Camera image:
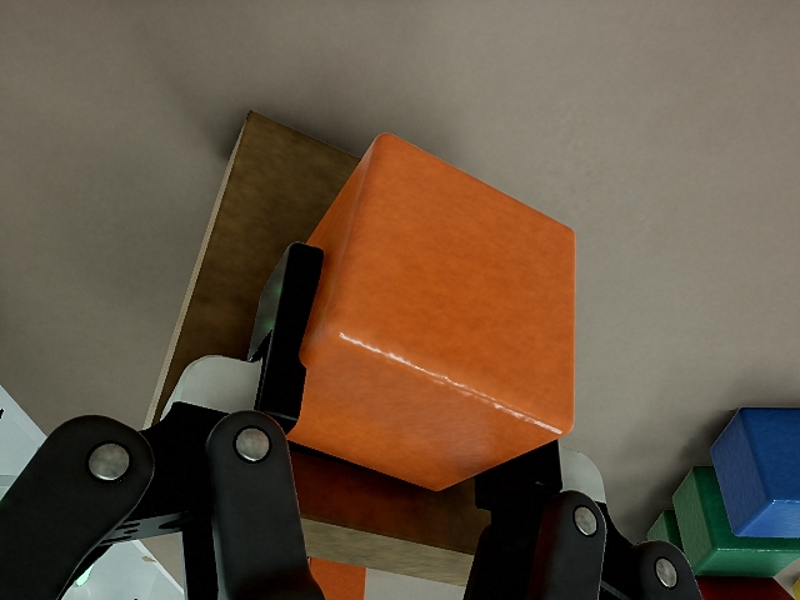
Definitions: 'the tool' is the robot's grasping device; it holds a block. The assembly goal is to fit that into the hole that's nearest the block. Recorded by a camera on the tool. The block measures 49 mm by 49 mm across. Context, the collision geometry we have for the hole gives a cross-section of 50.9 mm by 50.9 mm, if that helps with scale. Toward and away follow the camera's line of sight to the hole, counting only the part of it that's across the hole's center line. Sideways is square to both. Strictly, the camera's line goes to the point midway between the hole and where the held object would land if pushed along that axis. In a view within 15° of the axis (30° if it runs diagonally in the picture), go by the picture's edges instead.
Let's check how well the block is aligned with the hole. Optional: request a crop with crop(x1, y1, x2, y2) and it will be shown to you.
crop(180, 120, 660, 600)
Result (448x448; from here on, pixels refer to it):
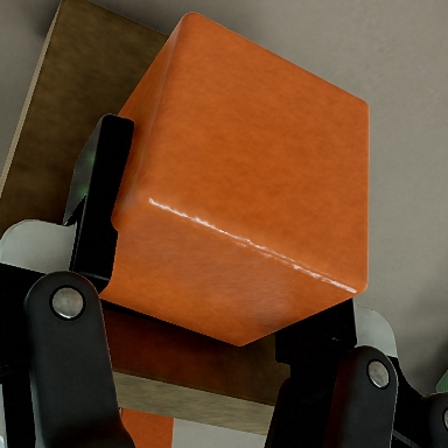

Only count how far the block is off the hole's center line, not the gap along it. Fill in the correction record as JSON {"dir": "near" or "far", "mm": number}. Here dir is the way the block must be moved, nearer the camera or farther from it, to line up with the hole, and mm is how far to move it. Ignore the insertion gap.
{"dir": "far", "mm": 2.6}

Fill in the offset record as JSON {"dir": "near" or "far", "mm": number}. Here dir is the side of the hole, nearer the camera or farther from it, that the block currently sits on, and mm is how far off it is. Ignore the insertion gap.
{"dir": "near", "mm": 2.6}

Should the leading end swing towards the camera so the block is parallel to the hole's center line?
yes

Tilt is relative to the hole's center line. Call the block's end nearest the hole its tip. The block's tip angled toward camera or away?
away

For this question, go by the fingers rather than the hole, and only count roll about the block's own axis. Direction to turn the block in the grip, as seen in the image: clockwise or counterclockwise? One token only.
counterclockwise

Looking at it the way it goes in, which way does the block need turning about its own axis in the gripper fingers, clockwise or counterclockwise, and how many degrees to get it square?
6.0° counterclockwise

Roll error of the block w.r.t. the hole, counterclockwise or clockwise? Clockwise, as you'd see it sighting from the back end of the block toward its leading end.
clockwise

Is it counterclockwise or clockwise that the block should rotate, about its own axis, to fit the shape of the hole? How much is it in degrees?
4.8° counterclockwise

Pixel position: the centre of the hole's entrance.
[173, 234]

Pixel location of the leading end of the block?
[173, 231]

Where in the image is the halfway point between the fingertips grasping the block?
[212, 164]

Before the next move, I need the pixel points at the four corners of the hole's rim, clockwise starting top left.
[98, 131], [253, 187], [255, 347], [64, 298]

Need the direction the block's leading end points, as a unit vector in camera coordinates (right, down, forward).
[-0.46, 0.45, 0.77]

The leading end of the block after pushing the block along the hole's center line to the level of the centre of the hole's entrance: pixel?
[166, 238]

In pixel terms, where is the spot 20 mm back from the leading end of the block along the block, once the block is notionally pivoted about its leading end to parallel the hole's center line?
[209, 193]

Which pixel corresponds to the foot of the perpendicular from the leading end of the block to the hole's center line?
[180, 227]
